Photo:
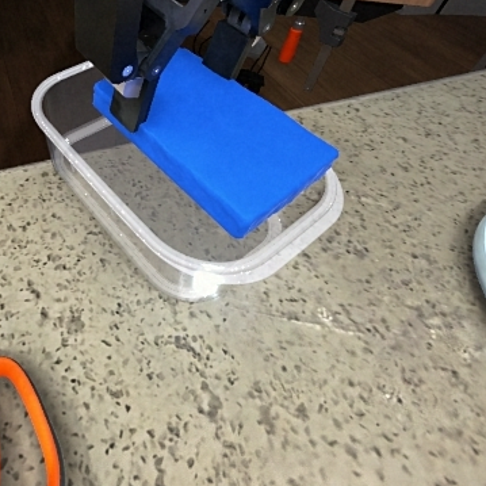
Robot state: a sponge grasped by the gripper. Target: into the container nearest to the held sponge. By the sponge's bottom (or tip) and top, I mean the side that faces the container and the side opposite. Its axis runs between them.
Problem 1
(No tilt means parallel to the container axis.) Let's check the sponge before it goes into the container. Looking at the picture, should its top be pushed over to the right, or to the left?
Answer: Left
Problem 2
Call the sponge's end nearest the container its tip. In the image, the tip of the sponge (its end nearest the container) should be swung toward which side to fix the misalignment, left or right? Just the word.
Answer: right
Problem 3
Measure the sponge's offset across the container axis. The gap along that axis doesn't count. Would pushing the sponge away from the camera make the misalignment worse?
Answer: No
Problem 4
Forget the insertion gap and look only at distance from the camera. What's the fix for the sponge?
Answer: Move it away from the camera.
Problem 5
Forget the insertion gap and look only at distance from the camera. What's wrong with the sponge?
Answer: Too close to the camera.
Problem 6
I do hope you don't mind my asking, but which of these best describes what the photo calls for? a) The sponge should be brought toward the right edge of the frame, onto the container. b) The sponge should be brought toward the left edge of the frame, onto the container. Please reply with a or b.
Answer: b
